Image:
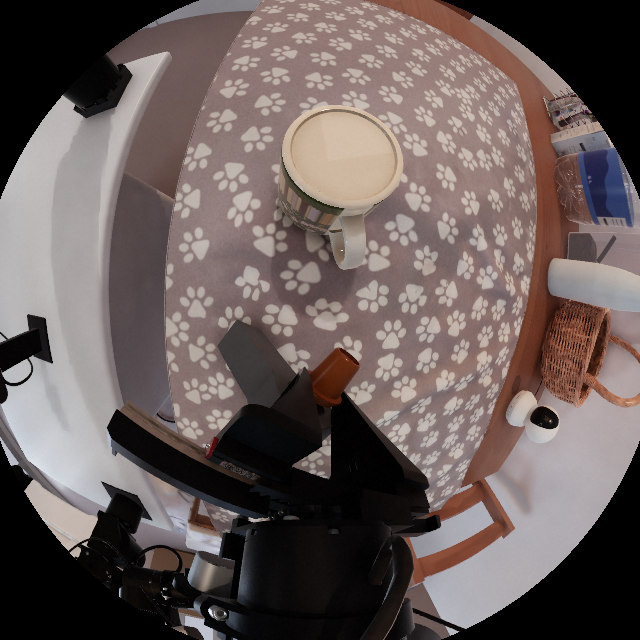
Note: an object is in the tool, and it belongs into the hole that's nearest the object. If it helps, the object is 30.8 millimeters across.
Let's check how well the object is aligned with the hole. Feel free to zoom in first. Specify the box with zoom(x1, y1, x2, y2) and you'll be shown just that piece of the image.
zoom(260, 320, 390, 450)
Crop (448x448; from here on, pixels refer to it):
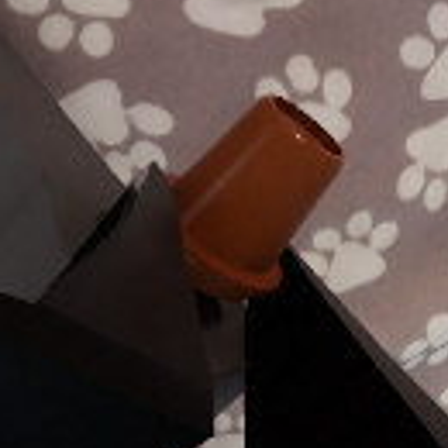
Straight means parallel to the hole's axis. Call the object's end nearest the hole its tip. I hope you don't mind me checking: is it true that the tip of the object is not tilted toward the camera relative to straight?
Yes
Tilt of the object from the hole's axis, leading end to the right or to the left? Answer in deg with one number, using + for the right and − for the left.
1
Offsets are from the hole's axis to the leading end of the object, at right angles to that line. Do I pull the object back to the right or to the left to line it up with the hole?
left
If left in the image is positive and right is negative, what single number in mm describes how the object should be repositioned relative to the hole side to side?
+3.1 mm
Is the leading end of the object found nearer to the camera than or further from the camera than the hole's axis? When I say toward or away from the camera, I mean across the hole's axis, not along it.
Nearer
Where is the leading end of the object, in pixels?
(196, 253)
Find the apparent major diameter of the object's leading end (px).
141 px
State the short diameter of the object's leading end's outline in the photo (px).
55 px
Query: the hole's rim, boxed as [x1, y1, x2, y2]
[95, 210, 223, 329]
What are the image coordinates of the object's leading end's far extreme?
(213, 233)
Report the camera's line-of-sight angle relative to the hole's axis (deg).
70 deg
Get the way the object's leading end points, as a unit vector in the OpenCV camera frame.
[-0.61, 0.78, 0.16]
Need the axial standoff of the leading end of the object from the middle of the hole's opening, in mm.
8.5 mm
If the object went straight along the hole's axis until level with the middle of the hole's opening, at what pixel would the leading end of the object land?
(167, 283)
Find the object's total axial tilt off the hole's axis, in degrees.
6 deg
